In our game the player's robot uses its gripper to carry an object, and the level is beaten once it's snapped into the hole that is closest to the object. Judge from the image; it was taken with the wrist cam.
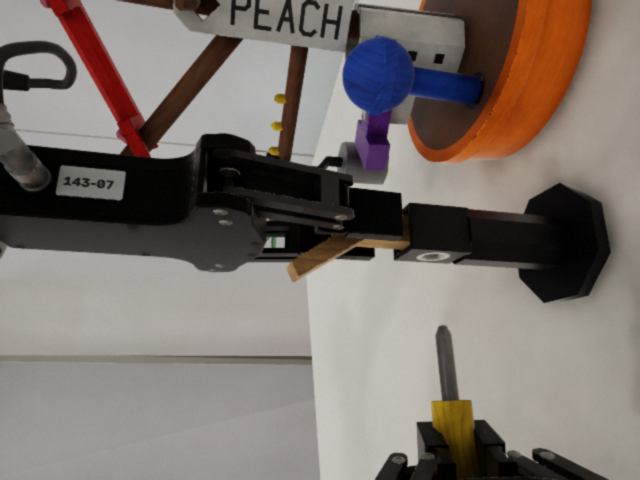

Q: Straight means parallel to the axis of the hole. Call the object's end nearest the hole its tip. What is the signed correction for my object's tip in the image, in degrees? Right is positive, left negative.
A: 2°
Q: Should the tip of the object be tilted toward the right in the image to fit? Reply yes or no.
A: yes
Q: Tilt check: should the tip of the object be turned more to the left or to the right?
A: right
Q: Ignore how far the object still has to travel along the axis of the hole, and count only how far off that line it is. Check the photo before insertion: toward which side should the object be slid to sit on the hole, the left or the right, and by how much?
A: The left, 1.7 mm
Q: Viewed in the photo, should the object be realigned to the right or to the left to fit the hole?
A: Left
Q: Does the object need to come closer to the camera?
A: No.
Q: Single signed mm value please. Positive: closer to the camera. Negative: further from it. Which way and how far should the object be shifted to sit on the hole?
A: -6.0
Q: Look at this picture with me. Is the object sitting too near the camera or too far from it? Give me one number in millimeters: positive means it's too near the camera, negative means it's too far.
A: +6.0 mm
